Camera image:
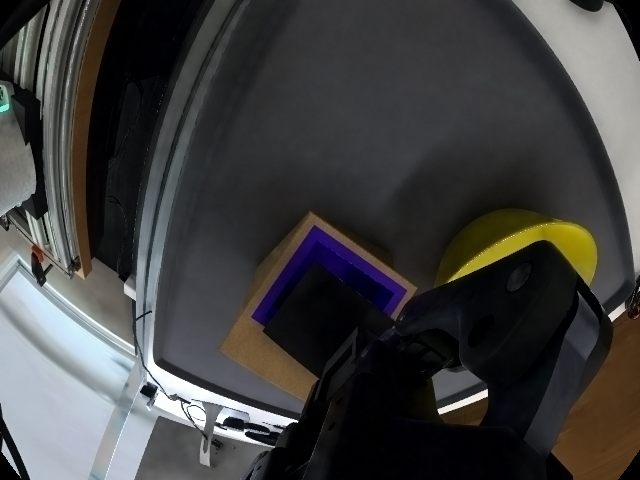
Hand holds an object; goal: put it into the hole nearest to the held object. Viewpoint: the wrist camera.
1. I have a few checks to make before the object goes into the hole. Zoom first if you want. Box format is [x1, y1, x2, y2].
[160, 130, 460, 430]
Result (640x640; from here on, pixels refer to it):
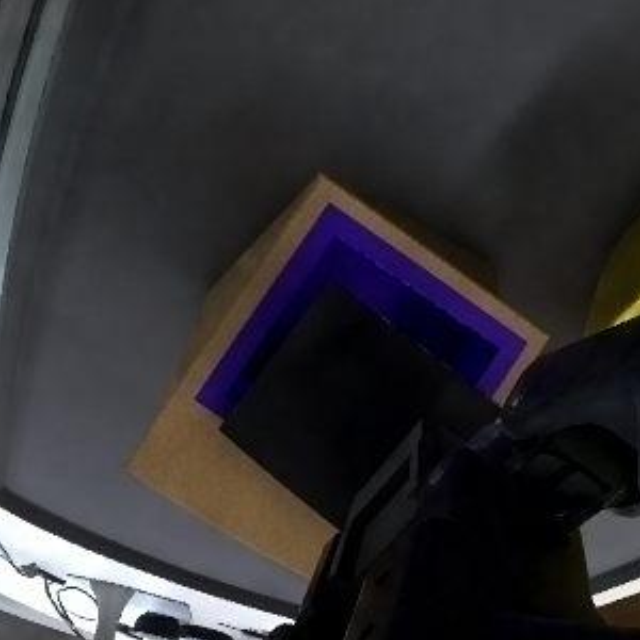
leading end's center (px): [355, 420]
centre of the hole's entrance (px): [365, 375]
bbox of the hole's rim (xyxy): [223, 234, 501, 498]
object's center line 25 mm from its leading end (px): [343, 446]
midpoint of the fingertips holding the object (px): [410, 508]
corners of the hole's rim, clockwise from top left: [335, 234], [501, 349], [390, 498], [223, 395]
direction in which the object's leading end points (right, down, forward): [0.15, 0.06, 0.99]
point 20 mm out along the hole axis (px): [372, 394]
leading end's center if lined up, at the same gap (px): [368, 384]
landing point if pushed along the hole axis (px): [352, 408]
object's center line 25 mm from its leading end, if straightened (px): [364, 453]
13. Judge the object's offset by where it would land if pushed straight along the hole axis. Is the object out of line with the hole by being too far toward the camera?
No
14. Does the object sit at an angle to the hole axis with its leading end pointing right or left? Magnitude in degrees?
right, 10°
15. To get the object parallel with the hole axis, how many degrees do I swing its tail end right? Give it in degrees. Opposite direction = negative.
10
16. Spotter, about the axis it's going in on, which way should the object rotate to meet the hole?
Counterclockwise
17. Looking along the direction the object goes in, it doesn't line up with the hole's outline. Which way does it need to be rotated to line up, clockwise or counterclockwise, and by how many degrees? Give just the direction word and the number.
counterclockwise 2
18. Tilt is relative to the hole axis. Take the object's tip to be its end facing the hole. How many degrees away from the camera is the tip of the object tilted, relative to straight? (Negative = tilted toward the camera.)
8°
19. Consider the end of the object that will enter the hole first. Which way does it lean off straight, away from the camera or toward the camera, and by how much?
Away from the camera, 8°
